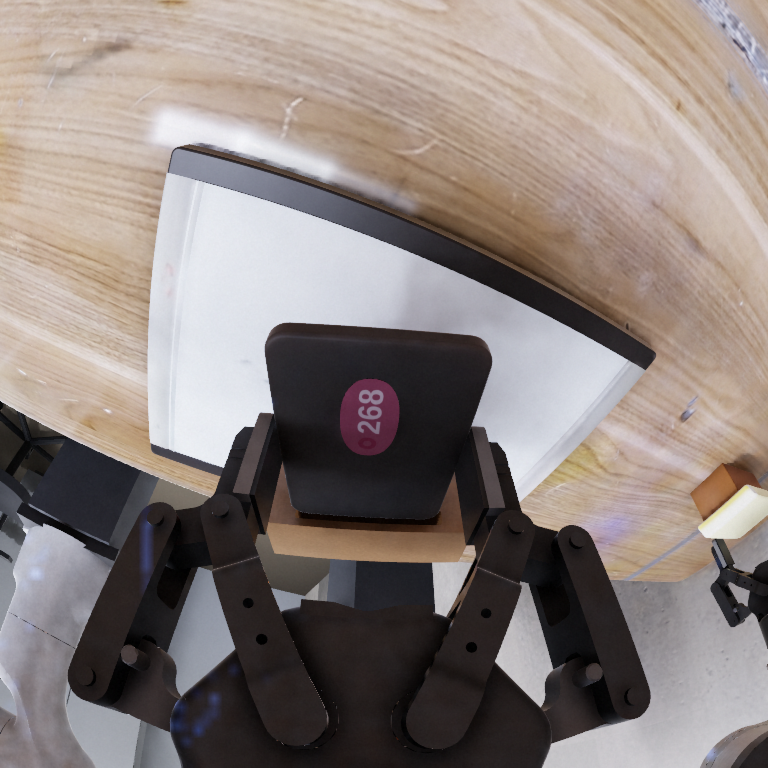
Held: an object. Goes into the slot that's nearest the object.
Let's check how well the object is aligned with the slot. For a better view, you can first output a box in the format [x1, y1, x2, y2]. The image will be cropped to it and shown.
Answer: [230, 260, 530, 560]
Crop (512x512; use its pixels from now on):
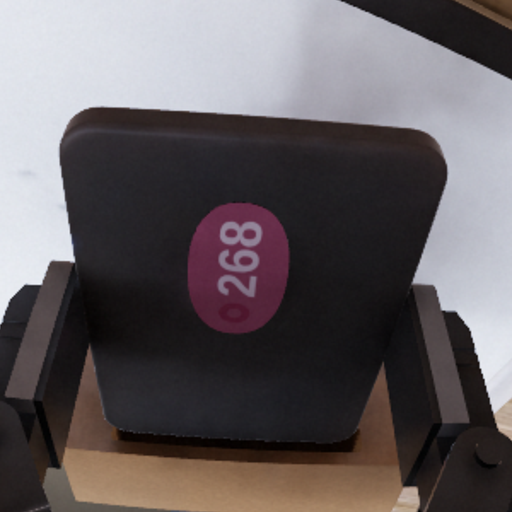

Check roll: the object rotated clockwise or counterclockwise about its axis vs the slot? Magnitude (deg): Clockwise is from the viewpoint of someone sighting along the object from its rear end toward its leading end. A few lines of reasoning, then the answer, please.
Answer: Across its leading end, its midline runs from [118, 422] to [341, 433]
Matched to the slot, that would run from [118, 421] to [341, 434]
So it's rolled about 0°
=> 0°

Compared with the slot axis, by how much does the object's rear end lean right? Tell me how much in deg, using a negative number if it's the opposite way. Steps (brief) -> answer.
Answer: Leading end at [230, 429]
50 mm back along its center line: [240, 313]
If it were straight, that would be at [239, 302]
The difference has a component of 1.6 px right
At about 4.78 px/mm, that's 1.6 / 4.78 = 0.3 mm
Its rear end leans asin(0.3 / 50) = 0° that way
=> 0

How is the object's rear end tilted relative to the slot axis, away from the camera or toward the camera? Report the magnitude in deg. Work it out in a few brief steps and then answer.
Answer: If it were straight, the object would be seen about 32° from end-on
It's seen about 29° from end-on
Its rear end leans 32 - 29 = 3° toward the camera, so its leading end points away from the camera
=> Toward, 3°

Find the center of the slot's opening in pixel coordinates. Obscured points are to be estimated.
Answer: [237, 435]

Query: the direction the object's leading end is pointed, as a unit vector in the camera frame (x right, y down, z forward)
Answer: [-0.08, 0.74, 0.67]

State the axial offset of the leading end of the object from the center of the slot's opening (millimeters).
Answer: 2.0 mm

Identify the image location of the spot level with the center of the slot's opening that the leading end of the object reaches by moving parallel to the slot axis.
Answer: [230, 433]
